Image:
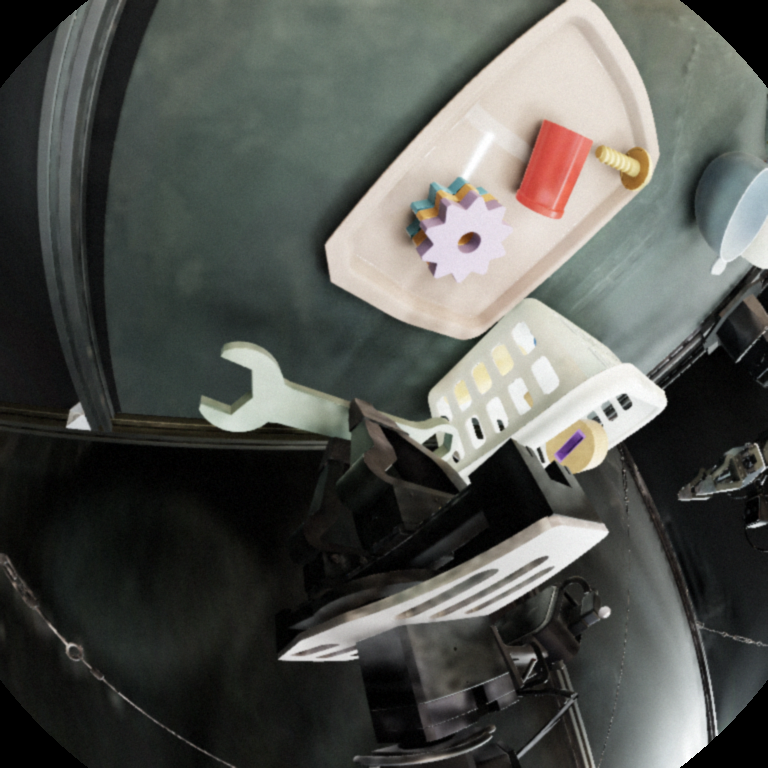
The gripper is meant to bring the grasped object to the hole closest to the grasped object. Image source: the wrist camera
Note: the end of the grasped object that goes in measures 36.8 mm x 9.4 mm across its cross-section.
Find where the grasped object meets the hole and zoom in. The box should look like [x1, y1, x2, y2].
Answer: [230, 270, 630, 670]
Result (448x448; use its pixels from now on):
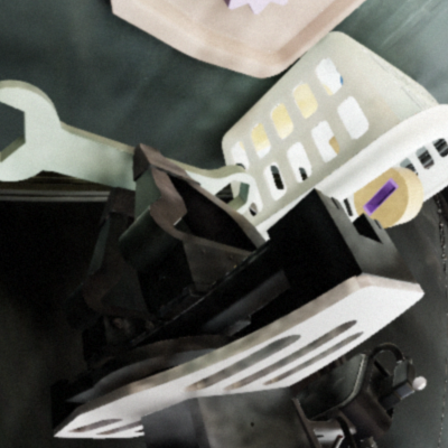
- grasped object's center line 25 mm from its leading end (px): [219, 193]
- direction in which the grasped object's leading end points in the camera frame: [0.77, 0.30, 0.56]
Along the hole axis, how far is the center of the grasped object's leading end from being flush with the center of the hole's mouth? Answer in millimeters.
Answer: Hard to tell at this size: probably 175 to 217 mm. A closer look would help.
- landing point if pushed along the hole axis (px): [376, 193]
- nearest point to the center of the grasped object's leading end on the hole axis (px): [251, 206]
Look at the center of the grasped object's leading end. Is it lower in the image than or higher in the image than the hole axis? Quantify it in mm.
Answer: 4.0 mm higher
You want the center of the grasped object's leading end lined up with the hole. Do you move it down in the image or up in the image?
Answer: down
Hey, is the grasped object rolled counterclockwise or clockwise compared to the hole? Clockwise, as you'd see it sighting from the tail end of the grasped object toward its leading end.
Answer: counterclockwise
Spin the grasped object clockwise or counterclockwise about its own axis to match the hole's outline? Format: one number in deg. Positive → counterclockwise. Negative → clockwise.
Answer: -15
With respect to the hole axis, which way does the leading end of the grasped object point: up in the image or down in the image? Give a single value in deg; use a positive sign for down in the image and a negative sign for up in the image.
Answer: 11
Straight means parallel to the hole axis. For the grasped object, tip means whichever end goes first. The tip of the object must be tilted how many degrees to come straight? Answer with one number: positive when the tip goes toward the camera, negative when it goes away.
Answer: +3°
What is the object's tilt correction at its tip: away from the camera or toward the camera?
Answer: The tip needs 3° toward the camera.
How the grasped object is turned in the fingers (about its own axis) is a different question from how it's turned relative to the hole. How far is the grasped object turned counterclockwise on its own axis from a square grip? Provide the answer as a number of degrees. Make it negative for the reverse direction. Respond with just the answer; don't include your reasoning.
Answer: 15
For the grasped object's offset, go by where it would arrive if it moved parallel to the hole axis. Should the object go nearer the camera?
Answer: Yes
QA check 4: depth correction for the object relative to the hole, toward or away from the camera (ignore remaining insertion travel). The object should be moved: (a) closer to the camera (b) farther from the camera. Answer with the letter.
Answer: a
